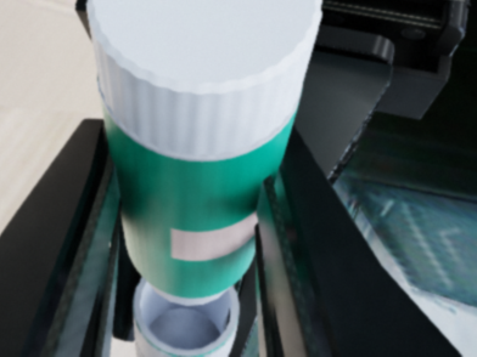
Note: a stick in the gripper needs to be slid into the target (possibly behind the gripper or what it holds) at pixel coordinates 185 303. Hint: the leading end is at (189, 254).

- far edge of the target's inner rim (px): (188, 261)
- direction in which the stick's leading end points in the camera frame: [0.04, 0.56, 0.83]
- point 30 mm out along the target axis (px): (189, 239)
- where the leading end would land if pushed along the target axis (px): (185, 315)
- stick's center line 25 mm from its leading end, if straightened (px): (193, 183)
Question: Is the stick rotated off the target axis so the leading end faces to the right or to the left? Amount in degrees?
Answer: 0°
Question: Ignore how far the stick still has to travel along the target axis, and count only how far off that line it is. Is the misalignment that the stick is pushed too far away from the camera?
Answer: No
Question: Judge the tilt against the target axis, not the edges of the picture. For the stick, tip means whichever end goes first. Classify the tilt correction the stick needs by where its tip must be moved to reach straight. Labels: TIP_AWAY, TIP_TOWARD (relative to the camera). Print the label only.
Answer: TIP_TOWARD
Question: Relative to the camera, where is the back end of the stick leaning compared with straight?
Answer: Toward the camera
